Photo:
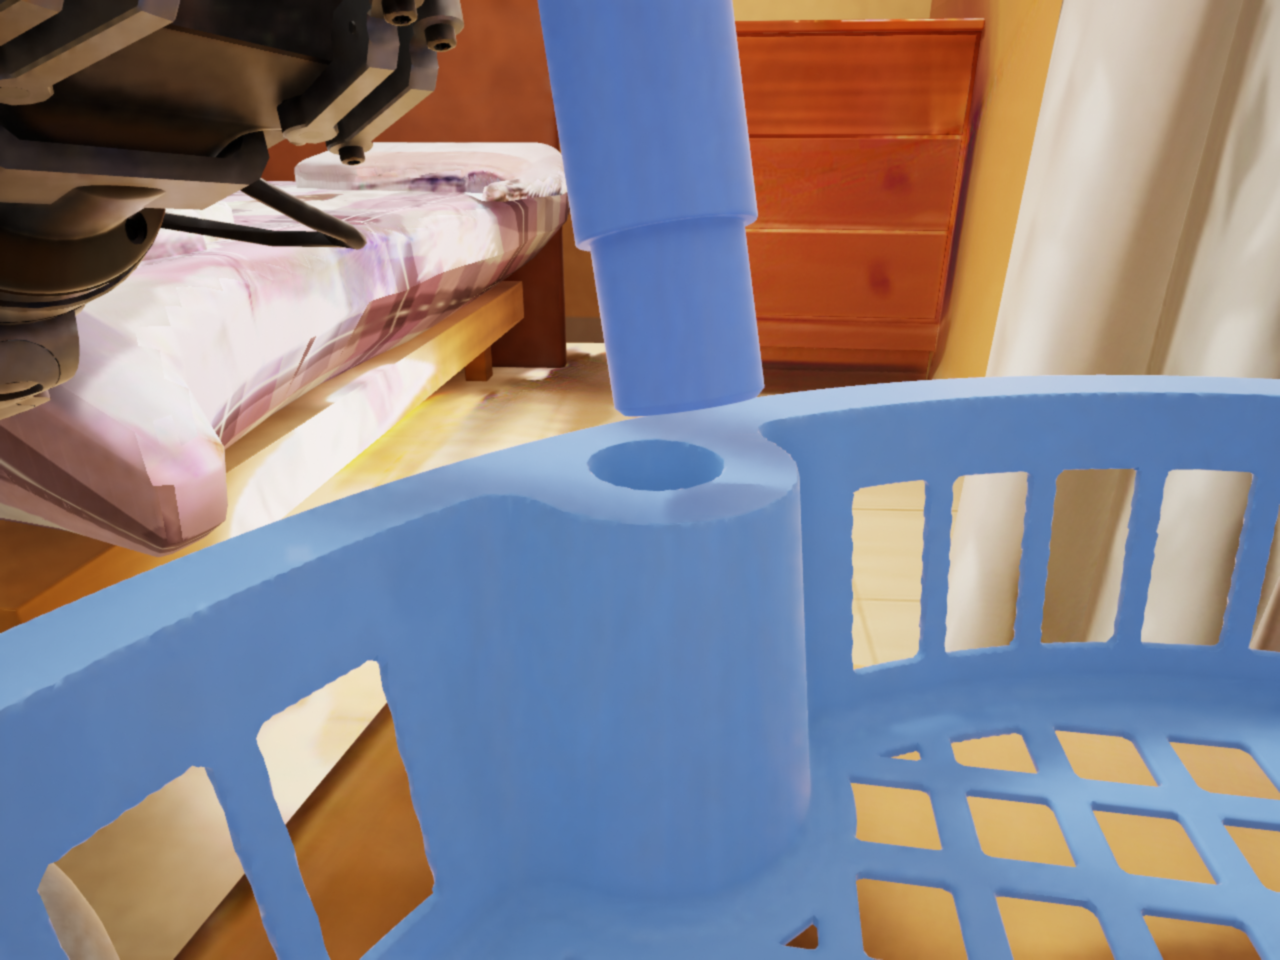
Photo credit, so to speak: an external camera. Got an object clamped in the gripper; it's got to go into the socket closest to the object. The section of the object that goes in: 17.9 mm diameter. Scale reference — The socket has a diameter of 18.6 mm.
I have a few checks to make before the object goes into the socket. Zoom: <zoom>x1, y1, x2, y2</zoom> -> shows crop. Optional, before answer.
<zoom>470, 0, 1180, 710</zoom>
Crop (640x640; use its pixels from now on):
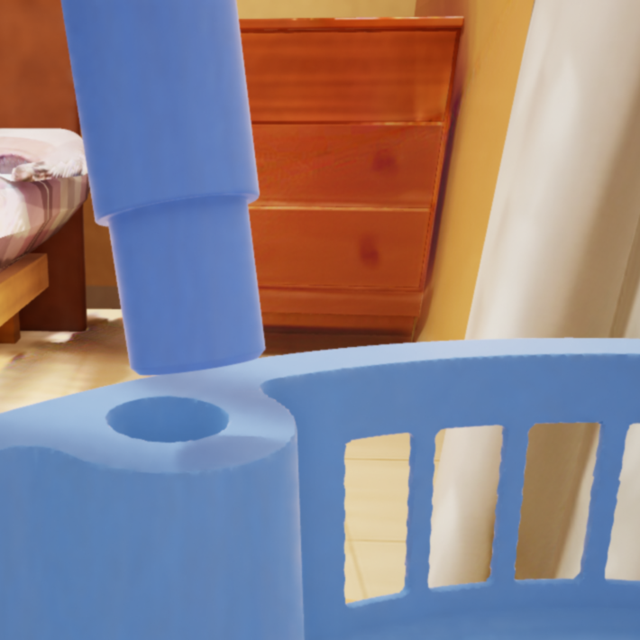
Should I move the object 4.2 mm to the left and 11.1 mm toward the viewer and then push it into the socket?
No. That move goes the wrong way. Tilt the object's top 9 degrees to the right and 13 degrees toward the viewer, pivoting on its bottom. Move the object 4.2 mm to the left and 11.1 mm away from the viewer. Then push it straight in.
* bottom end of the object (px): (198, 365)
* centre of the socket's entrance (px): (167, 417)
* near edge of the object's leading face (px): (197, 371)
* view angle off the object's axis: 86 degrees
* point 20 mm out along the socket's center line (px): (169, 287)
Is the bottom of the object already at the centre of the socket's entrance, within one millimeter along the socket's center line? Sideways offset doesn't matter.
no
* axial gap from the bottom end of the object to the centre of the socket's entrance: 11.9 mm
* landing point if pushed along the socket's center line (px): (196, 447)
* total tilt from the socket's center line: 16 degrees
